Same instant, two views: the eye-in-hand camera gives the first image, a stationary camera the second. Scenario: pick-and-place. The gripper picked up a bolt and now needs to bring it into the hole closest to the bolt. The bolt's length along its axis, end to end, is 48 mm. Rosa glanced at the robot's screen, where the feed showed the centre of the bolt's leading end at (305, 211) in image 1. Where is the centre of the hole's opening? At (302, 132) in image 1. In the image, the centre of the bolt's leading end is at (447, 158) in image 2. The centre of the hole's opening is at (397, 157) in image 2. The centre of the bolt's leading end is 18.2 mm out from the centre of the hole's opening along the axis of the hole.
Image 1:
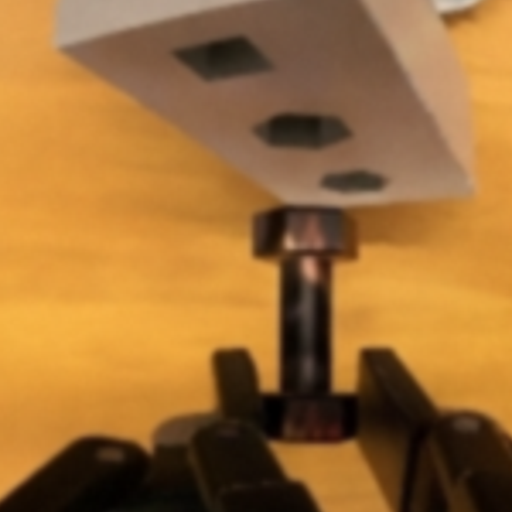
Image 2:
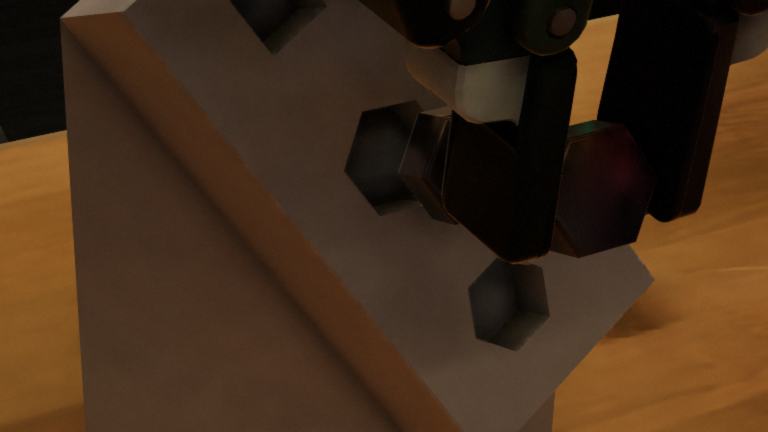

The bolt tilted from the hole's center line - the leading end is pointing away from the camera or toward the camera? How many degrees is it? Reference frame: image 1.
Toward, 4.7 deg
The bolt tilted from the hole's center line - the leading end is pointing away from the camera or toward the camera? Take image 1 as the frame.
Toward
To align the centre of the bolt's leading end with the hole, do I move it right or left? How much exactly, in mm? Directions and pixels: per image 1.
Left, 1 mm
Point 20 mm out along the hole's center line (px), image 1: (302, 220)
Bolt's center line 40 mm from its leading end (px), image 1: (305, 400)
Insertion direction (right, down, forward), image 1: [0.02, -0.99, 0.10]
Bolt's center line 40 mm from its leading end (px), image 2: (574, 185)
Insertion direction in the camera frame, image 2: [-0.47, -0.06, 0.88]
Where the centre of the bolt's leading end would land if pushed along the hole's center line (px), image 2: (400, 155)
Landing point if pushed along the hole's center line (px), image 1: (305, 132)
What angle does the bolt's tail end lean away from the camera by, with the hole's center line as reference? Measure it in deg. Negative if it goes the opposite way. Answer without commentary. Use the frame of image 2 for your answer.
2.1
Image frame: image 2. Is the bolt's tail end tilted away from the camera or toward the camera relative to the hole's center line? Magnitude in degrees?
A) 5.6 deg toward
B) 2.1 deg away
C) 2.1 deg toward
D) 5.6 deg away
B
